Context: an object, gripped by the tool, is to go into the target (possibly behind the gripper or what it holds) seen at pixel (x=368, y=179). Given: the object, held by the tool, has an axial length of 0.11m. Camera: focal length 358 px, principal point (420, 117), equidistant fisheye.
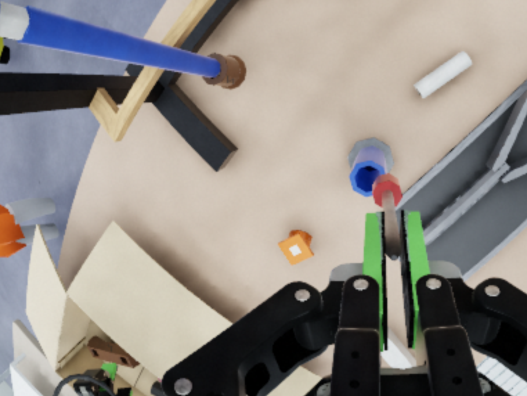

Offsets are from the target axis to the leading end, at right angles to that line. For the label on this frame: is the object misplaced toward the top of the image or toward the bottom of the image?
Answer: Top

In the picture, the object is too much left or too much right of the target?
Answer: Too much right

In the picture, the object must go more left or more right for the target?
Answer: More left
